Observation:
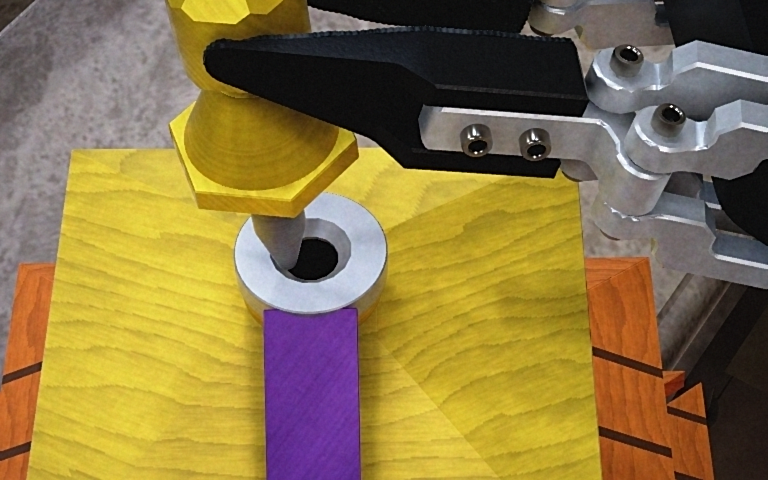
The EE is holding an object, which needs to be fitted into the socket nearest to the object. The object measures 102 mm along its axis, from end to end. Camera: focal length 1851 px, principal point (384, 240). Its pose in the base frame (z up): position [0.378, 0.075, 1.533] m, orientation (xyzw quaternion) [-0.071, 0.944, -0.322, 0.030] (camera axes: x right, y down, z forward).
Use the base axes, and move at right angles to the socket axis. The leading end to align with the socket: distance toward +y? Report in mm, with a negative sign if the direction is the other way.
-4.0

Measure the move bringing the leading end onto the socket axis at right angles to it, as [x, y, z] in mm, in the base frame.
[-3.8, -4.0, 0.0]

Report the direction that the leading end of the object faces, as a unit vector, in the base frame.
[-0.07, 0.00, -1.00]

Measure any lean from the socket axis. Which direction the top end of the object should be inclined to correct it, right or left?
It should be inclined to the right.

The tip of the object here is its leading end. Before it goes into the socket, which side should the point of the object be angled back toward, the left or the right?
It should be angled back toward the left.

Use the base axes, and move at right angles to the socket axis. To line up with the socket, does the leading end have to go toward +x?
No

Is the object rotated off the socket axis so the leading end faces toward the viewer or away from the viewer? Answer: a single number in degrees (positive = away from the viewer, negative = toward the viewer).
-1.1

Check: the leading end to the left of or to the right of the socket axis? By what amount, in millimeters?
4.6 mm left

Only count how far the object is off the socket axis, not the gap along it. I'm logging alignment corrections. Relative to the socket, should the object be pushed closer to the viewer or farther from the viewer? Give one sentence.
It should be pushed farther from the viewer.

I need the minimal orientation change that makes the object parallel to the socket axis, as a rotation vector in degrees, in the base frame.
[0, -4, 0]
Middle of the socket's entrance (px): (310, 250)
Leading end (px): (287, 262)
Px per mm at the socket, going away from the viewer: 4.1

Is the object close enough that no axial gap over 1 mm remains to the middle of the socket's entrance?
Yes
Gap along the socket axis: 0.7 mm
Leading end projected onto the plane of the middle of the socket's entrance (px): (287, 264)
